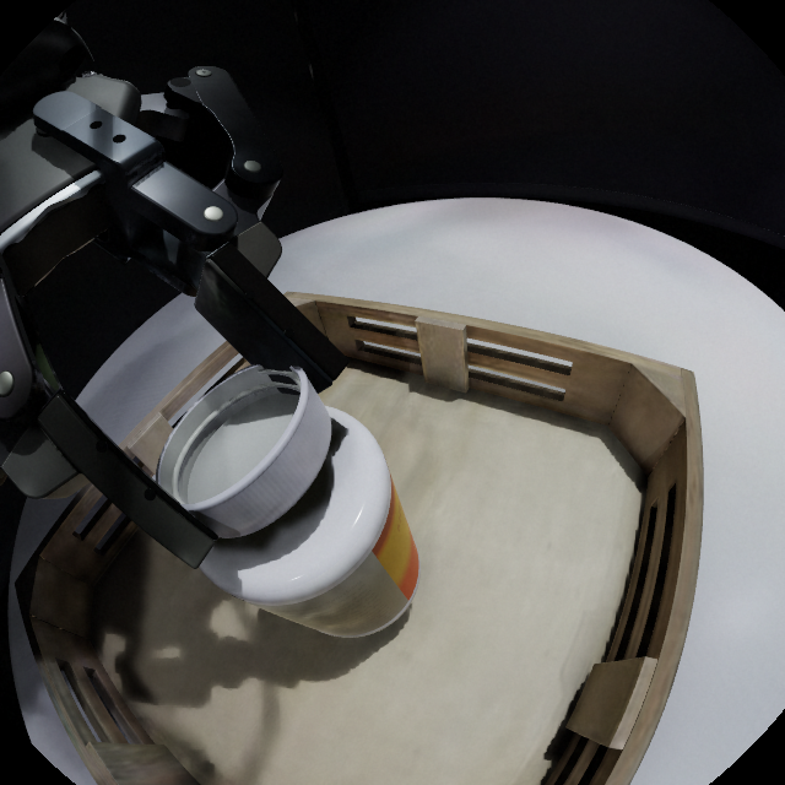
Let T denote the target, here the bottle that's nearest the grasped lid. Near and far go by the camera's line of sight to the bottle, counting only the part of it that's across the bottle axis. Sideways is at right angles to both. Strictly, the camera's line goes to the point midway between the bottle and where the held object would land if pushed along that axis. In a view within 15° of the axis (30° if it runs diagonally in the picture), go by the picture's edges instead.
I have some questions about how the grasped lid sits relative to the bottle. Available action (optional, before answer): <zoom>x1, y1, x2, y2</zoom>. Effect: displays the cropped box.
<zoom>90, 290, 480, 680</zoom>
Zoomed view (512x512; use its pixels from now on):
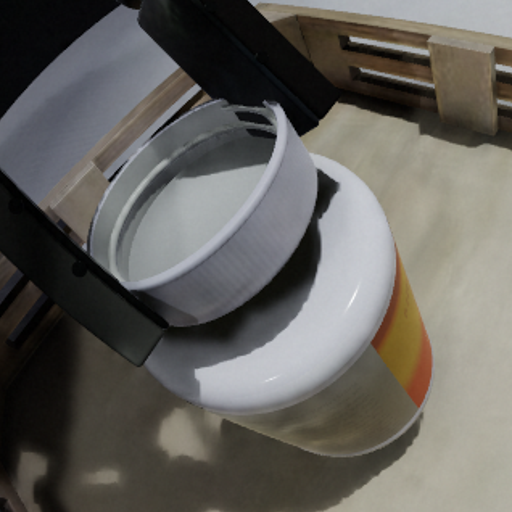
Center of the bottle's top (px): (235, 252)
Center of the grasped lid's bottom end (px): (216, 222)
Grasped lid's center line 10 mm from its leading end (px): (180, 183)
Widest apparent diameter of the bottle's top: 279 px
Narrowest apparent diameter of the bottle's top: 219 px
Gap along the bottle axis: 7.7 mm
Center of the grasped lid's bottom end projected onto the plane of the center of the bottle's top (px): (235, 246)

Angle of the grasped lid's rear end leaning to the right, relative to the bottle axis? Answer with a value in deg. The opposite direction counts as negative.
-5

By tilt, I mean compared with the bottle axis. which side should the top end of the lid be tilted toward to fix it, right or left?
right

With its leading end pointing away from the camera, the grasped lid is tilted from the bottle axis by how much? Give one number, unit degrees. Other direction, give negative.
-9

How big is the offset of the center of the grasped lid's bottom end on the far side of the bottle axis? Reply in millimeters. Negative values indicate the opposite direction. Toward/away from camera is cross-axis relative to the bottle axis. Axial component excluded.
1.0

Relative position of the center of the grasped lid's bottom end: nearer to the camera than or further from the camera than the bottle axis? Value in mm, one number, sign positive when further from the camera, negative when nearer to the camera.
1.0

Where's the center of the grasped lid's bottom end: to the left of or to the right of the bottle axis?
Right

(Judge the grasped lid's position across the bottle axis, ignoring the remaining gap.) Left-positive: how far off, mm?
-0.7 mm
